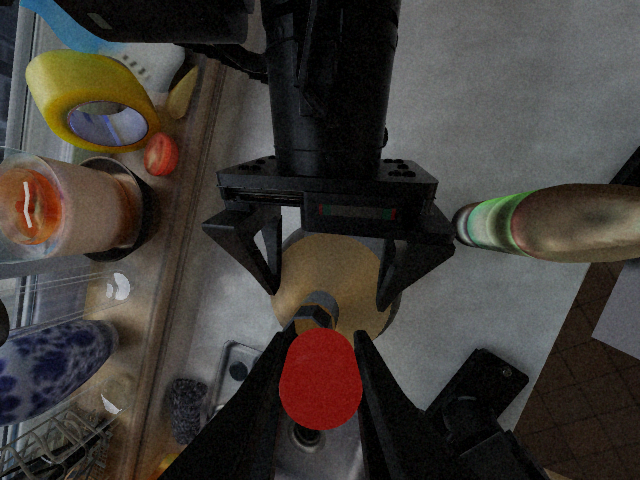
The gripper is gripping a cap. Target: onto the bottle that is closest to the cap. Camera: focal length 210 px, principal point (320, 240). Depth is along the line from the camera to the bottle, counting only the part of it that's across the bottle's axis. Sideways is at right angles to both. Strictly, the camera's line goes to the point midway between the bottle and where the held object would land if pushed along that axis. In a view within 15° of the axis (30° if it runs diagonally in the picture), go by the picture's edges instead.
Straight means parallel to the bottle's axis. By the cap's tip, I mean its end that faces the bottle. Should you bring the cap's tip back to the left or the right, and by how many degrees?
The right, 9.7°
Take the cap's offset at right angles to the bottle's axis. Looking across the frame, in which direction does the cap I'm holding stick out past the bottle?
To the right.
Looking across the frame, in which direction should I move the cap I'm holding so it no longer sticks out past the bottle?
To the left.
